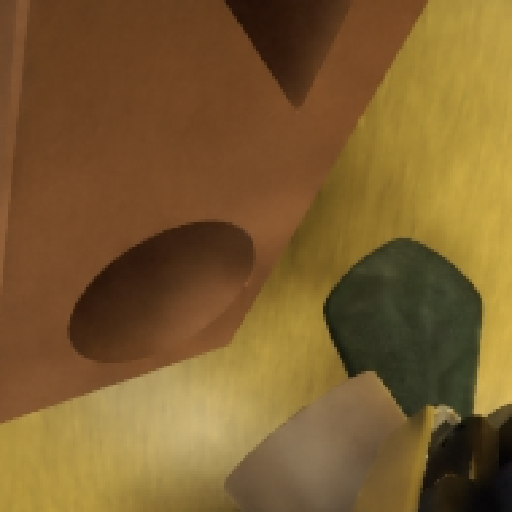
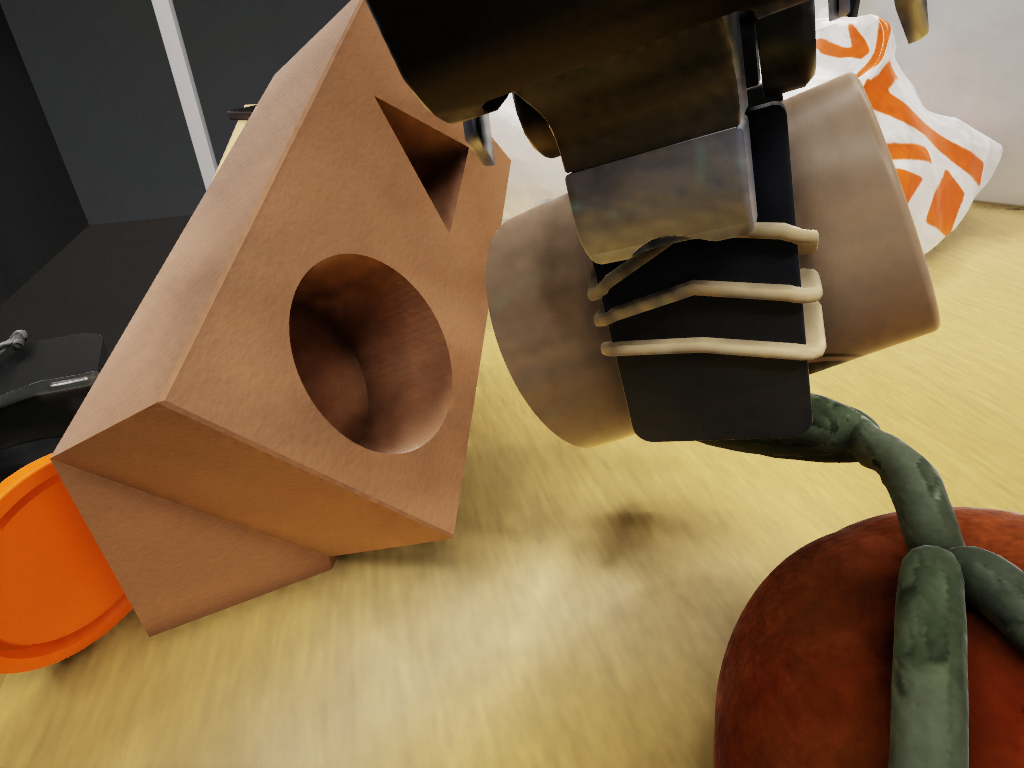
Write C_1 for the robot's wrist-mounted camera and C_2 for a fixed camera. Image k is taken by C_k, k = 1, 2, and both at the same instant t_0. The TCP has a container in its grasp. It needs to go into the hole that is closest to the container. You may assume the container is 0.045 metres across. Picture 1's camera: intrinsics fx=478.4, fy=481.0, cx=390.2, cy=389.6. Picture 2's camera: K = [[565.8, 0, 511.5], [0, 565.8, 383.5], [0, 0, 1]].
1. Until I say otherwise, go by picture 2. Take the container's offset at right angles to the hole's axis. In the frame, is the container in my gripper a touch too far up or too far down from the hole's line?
down
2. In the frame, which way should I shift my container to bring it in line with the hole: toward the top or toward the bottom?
top
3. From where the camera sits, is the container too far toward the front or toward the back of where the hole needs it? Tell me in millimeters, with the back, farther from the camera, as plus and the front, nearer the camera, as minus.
+3.0 mm
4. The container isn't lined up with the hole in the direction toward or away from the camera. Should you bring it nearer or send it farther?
Nearer
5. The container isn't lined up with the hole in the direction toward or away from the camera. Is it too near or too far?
Too far
